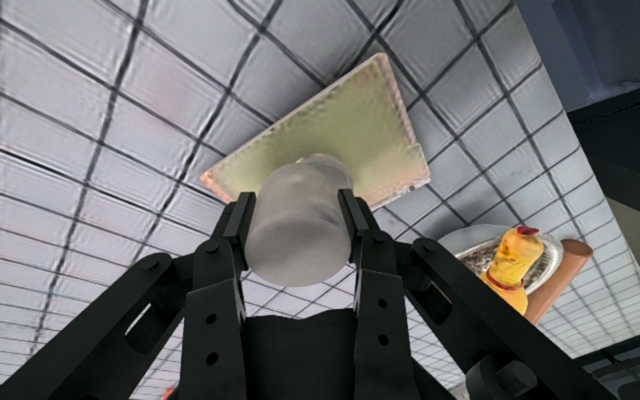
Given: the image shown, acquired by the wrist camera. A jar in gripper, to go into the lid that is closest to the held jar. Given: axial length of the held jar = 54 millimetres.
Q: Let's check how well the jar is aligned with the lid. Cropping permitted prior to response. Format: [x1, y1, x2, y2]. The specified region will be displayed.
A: [210, 70, 430, 290]
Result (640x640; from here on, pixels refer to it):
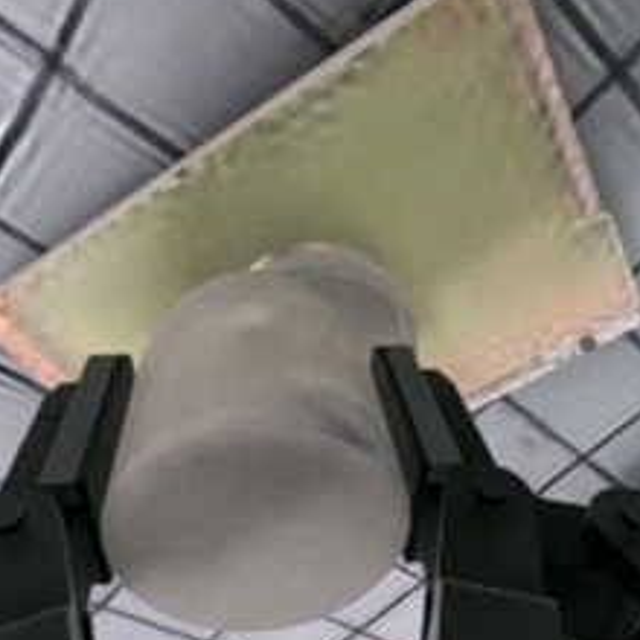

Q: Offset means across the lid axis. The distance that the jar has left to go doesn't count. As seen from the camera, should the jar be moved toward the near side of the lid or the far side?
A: far

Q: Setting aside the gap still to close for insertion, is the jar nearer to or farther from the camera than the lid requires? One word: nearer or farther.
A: nearer

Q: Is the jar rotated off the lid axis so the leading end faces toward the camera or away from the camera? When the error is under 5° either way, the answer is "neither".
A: neither

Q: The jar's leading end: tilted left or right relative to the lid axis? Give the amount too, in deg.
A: 0°

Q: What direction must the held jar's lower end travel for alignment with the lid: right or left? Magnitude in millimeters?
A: right, 15 mm

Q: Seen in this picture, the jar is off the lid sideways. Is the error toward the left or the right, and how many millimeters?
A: Toward the left, 15 mm

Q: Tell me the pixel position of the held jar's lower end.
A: (254, 356)

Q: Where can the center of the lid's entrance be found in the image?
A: (319, 358)

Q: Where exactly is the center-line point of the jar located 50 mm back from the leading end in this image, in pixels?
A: (259, 526)

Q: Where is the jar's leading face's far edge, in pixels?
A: (265, 428)

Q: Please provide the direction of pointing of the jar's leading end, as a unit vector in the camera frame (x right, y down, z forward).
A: [-0.10, -0.56, 0.82]

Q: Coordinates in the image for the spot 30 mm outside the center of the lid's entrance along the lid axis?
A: (336, 442)

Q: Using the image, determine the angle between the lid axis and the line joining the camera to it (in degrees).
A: 33°

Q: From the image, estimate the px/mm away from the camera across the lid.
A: 3.6

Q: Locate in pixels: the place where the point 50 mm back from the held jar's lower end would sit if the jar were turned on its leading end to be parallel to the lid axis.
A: (260, 527)
